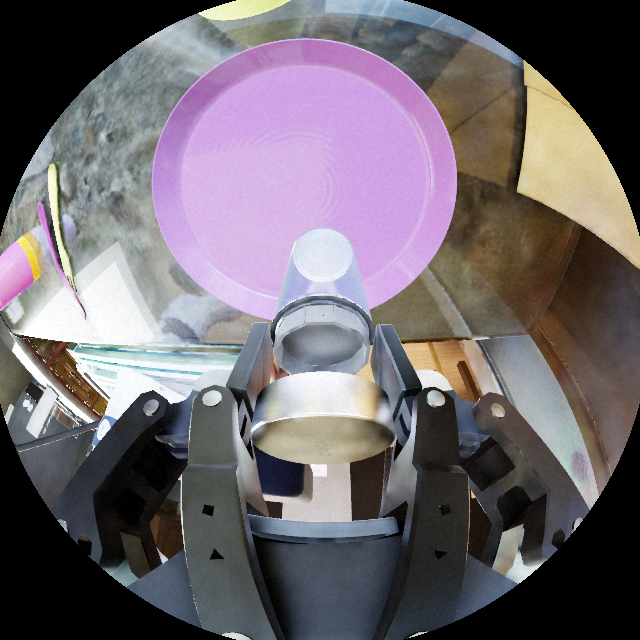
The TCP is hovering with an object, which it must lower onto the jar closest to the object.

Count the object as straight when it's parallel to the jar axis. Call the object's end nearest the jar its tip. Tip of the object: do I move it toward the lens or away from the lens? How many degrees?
Toward the lens, 3°
